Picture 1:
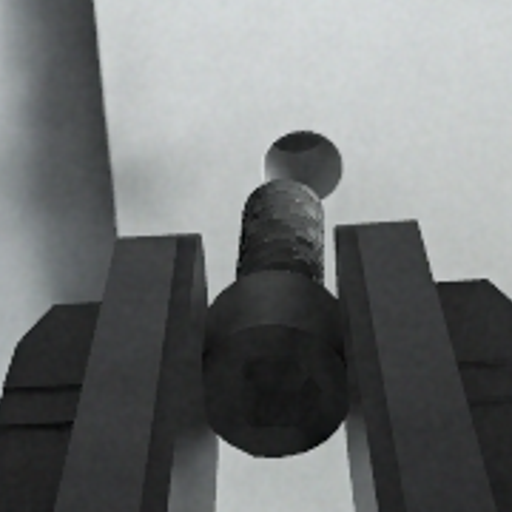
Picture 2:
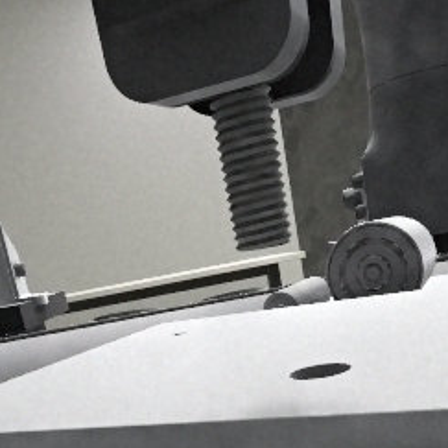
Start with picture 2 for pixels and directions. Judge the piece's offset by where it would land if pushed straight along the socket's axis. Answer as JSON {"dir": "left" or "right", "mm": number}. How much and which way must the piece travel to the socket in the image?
{"dir": "right", "mm": 5.0}

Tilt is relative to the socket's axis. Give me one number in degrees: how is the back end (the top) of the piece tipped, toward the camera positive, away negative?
+4.3°

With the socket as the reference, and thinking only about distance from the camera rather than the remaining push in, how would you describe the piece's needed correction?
Further from the camera
